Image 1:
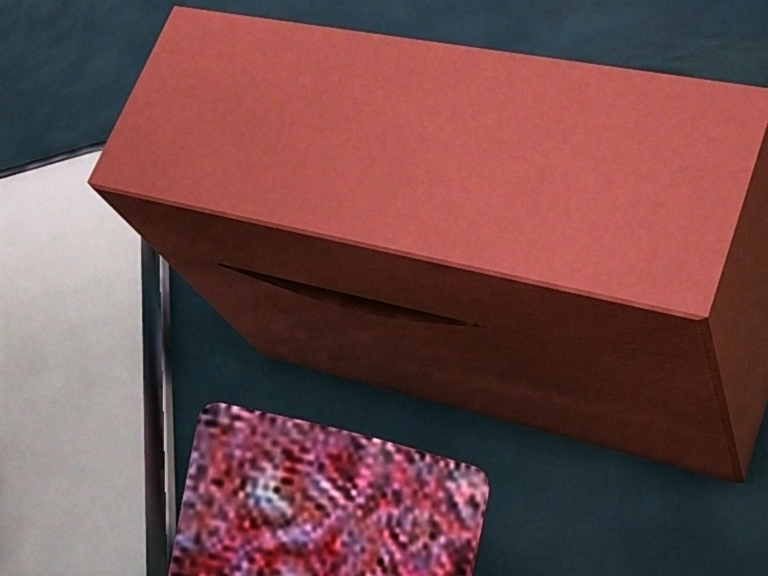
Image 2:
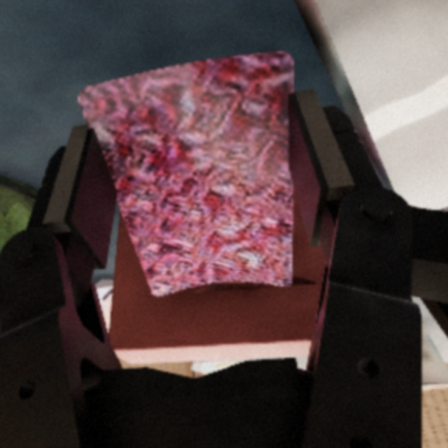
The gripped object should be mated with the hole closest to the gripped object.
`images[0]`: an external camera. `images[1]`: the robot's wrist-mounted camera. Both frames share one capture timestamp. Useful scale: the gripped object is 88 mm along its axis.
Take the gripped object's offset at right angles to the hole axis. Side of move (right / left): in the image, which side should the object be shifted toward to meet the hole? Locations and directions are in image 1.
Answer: Left

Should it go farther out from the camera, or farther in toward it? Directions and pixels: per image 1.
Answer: Farther out from the camera, 17.0 mm.

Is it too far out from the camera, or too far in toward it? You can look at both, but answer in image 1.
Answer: Too far in toward the camera, 17.0 mm.

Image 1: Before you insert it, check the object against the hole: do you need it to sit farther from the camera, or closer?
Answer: Farther

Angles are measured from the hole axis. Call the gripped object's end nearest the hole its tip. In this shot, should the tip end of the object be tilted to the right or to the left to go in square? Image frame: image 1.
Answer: It should be tilted to the right.

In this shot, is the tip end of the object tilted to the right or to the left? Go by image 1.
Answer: It's tilted to the left.

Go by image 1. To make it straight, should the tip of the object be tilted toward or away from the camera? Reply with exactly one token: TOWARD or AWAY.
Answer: AWAY

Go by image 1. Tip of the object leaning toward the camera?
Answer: Yes
